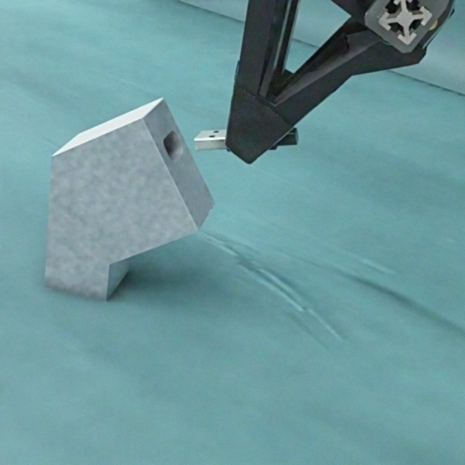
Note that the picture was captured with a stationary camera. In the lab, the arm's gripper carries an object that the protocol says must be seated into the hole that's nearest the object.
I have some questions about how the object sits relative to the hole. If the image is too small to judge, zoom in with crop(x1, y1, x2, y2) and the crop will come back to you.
crop(110, 10, 330, 230)
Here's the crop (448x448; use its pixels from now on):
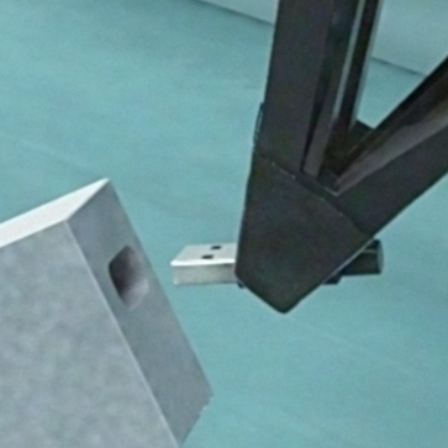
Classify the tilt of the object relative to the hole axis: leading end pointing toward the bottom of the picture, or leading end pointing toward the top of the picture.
Up
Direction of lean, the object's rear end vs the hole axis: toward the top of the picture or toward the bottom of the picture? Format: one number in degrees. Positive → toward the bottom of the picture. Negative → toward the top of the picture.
18.9
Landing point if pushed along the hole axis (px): (116, 292)
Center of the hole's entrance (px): (129, 277)
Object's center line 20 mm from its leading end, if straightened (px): (278, 225)
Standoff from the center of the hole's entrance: 13.9 mm
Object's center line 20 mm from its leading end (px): (287, 260)
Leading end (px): (181, 265)
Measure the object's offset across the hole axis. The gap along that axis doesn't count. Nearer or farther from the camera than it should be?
nearer
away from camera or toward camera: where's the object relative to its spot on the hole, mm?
toward camera, 8.9 mm
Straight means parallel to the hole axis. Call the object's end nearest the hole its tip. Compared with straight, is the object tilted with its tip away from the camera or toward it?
It's tilted with its tip toward the camera.
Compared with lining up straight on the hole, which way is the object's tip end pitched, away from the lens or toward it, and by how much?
Toward the lens, 3.1°
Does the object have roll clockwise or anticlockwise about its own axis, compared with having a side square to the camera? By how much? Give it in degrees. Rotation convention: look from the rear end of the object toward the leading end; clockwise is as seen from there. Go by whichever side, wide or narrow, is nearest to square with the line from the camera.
15.3° anticlockwise
